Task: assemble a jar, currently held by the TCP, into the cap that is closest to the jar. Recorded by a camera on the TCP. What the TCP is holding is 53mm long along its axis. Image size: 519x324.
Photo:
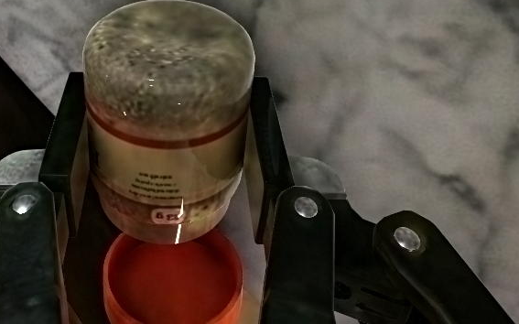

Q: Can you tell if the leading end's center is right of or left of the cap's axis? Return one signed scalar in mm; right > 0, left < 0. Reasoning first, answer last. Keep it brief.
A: Leading end at (164, 184), cap at (173, 266)
Gap along the axis ≈ 27.5 mm
Pushed straight in, it lands at (164, 257)
Its miss has a component of 8.7 px left
Scale that way ≈ 3.19 px/mm
Offset = 8.7 / 3.19 = 2.7 mm
Answer: -2.7
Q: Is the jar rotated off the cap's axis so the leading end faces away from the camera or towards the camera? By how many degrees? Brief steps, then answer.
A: If it were straight, the jar would be seen about 50° from end-on
It's seen about 43° from end-on
Its tail end leans 50 - 43 = 7° towards the camera, so its leading end points away from the camera
Answer: 7° away
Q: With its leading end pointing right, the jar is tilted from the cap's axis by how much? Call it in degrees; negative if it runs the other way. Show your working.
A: Leading end at (164, 184)
50 mm back along its center line: (169, 42)
If it were straight, that would be at (166, 30)
The difference has a component of 4.0 px right
At about 3.72 px/mm, that's 4.0 / 3.72 = 1.1 mm
Its tail end leans asin(1.1 / 50) = 1° that way, so its leading end points left
Answer: -1
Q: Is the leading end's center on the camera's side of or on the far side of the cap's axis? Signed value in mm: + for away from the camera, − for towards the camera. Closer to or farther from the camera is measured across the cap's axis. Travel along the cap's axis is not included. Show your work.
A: Leading end at (164, 184), cap at (173, 266)
Gap along the axis ≈ 27.5 mm
Pushed straight in, it lands at (164, 257)
Its miss has a component of 8.5 px away from the camera
Scale that way ≈ 2.73 px/mm
Offset = 8.5 / 2.73 = 3.1 mm
Answer: 3.1
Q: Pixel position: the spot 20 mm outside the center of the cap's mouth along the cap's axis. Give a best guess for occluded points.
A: (173, 212)
